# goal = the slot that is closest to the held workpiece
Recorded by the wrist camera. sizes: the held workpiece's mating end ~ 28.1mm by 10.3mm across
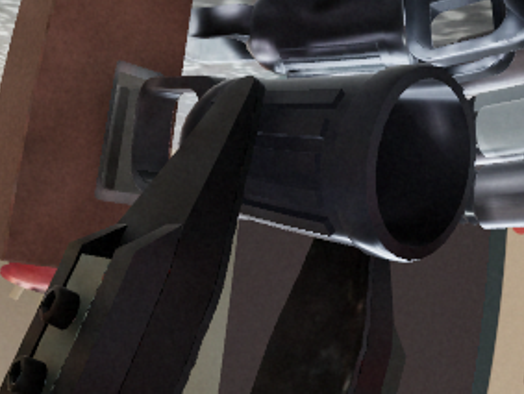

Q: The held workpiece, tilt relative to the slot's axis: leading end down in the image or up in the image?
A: up
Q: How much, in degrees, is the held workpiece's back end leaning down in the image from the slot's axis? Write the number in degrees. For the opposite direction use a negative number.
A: +6
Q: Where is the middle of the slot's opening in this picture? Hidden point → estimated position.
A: [131, 134]
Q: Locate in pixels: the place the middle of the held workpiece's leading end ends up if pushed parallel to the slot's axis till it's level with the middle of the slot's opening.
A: [132, 133]
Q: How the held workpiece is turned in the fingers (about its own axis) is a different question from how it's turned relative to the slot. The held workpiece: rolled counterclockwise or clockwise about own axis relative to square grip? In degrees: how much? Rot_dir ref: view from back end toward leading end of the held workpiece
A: counterclockwise, 27°
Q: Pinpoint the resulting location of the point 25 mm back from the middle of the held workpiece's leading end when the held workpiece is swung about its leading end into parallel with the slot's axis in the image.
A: [214, 131]
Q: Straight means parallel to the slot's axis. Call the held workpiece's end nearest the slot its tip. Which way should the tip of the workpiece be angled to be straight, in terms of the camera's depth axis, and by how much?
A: Toward the camera, 7°
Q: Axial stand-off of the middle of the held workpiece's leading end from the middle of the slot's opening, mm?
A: 7.6 mm
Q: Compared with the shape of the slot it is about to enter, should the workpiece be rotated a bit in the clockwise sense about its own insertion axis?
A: Yes
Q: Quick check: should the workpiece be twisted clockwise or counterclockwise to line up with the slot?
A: clockwise
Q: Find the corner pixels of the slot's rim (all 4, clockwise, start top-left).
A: [119, 71], [160, 84], [144, 195], [100, 188]
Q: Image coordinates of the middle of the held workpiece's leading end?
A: [149, 133]
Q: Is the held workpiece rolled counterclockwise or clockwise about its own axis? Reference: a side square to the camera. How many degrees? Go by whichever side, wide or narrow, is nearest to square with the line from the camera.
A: counterclockwise, 6°
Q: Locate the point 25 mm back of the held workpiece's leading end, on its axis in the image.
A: [203, 143]
